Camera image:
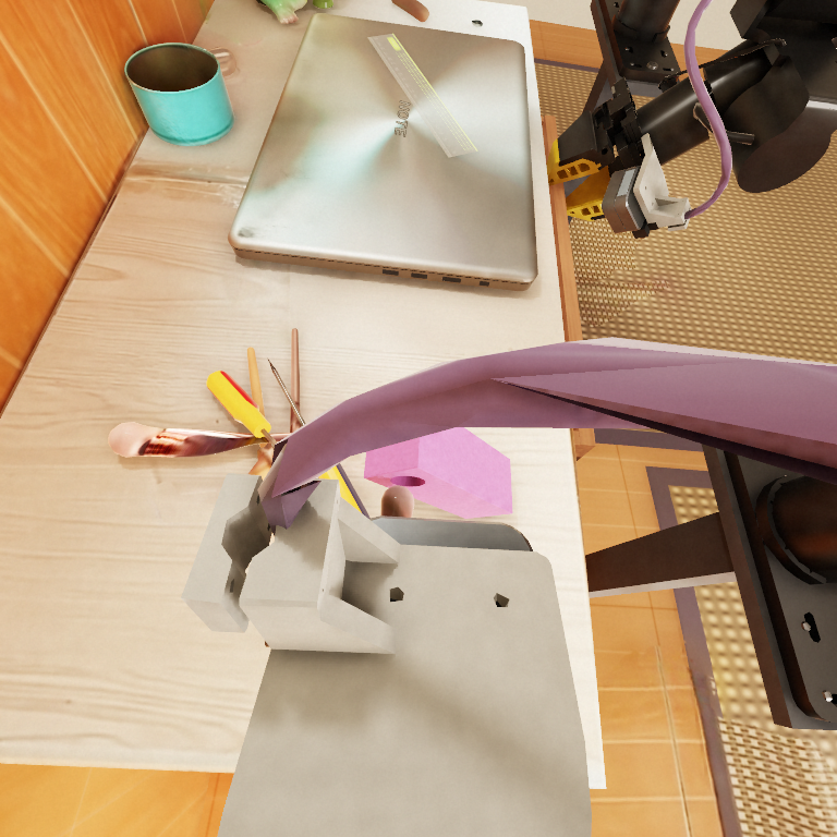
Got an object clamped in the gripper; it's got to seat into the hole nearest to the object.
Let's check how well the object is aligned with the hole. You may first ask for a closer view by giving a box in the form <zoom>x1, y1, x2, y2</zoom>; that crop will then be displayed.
<zoom>340, 440, 450, 550</zoom>
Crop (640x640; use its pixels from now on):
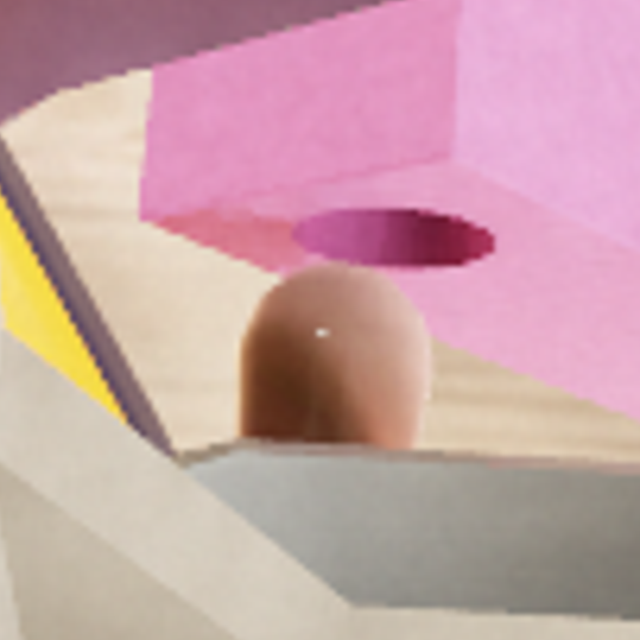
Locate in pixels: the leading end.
(340, 269)
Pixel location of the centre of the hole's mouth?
(394, 239)
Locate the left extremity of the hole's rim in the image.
(290, 233)
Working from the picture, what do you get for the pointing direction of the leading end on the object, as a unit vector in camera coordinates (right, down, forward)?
[0.03, -0.84, 0.54]
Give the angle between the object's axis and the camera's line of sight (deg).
67°
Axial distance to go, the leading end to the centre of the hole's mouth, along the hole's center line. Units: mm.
2.8 mm
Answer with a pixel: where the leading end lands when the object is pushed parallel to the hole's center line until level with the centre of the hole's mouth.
(343, 236)
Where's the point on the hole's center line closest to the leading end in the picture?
(391, 272)
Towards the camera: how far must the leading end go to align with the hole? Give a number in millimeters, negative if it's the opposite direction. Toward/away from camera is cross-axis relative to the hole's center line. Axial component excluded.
0.0
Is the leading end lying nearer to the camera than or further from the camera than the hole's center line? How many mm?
0.0 mm
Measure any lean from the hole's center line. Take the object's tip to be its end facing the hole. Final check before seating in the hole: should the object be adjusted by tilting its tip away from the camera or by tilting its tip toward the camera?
It should be adjusted by tilting its tip 7° toward the camera.
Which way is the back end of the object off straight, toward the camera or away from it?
Toward the camera, by 7°.
